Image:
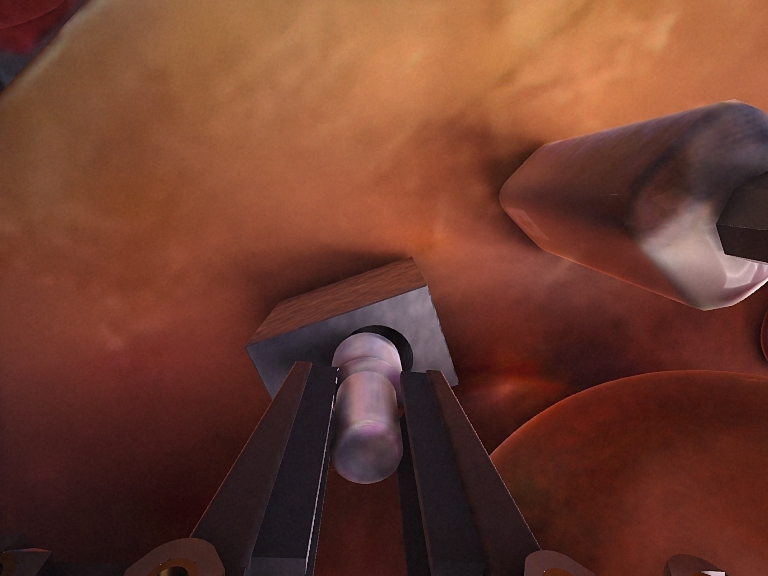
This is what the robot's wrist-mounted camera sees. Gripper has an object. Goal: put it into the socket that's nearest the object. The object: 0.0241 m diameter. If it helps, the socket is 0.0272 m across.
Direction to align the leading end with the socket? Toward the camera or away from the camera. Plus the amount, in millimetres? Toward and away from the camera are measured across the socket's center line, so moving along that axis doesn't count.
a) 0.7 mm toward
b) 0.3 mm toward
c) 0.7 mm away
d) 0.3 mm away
a
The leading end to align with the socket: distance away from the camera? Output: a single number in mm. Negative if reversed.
-0.7
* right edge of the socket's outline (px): (413, 360)
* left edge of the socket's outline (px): (337, 359)
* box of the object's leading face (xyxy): [333, 331, 399, 391]
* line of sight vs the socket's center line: 28 degrees
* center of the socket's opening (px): (375, 360)
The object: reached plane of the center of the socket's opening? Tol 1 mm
yes
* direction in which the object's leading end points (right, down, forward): [-0.05, -0.27, 0.96]
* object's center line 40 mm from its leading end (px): (366, 438)
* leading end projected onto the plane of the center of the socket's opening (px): (366, 361)
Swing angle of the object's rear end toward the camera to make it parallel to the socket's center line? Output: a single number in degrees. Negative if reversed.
-1
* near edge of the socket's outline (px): (376, 324)
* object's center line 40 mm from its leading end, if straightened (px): (363, 440)
